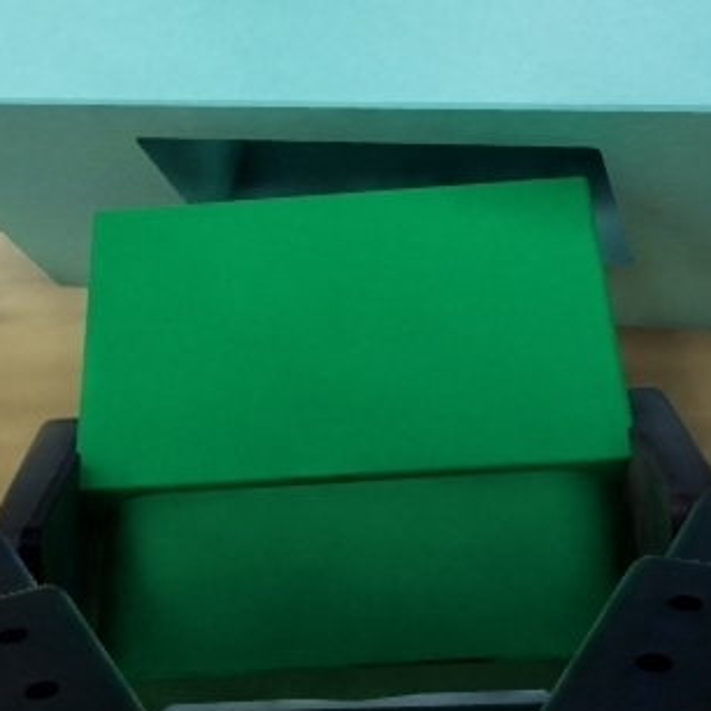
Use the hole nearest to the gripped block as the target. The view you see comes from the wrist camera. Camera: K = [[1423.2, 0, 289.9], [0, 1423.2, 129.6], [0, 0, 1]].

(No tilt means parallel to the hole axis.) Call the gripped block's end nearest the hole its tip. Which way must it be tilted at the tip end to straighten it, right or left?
right
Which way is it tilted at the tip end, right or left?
left
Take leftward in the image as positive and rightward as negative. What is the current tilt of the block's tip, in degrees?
13°
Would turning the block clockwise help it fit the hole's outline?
No.
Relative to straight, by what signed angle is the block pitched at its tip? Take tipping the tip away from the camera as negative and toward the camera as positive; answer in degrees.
-10°
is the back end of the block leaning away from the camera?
no
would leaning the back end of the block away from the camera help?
yes
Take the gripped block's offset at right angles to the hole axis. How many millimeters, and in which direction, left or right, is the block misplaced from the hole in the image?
4 mm, left
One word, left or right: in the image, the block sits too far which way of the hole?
left
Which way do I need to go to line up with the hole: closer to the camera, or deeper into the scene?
Deeper into the scene.
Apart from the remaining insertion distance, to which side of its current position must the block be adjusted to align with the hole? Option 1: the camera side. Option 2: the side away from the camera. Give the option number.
2
